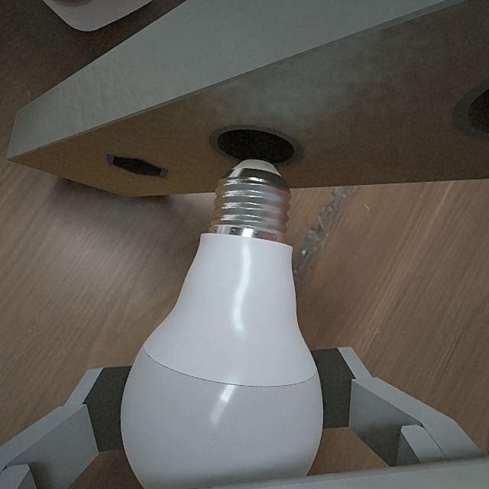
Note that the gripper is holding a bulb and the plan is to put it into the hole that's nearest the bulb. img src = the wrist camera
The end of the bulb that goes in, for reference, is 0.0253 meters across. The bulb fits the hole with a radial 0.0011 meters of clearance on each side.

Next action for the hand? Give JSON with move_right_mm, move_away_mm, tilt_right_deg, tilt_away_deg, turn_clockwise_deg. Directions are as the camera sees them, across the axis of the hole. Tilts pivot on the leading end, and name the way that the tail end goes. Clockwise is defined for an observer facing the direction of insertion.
{"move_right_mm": -1.6, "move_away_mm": 4.0, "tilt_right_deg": 0, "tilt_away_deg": 0, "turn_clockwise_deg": 0}
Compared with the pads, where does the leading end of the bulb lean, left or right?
right
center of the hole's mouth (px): (255, 148)
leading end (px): (258, 160)
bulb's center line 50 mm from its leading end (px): (236, 310)
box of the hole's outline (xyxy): [216, 129, 294, 163]
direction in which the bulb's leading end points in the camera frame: [0.14, -0.99, 0.08]
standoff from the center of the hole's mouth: 5 mm
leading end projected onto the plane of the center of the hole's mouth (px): (260, 144)
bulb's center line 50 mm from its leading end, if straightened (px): (235, 310)
